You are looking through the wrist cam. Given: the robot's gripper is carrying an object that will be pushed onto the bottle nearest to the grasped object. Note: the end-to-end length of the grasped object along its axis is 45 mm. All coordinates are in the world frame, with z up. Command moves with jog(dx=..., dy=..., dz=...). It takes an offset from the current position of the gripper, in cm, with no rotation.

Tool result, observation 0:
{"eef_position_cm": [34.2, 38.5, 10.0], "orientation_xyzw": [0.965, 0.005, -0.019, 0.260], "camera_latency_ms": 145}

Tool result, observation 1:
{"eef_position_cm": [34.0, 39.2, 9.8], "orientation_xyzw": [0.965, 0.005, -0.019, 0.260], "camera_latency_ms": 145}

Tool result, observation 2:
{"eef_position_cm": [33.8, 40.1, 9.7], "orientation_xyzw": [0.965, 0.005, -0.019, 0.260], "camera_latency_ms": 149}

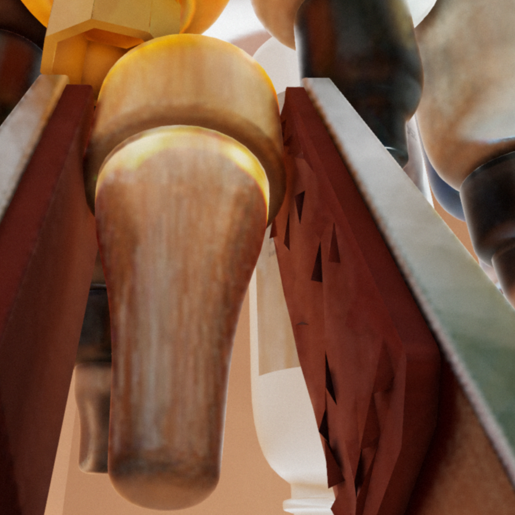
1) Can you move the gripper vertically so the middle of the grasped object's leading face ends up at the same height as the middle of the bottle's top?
jog(dx=0.0, dy=0.0, dz=-0.5)
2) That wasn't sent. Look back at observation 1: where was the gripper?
[34.0, 39.2, 9.8]
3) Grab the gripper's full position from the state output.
[33.8, 40.1, 9.7]
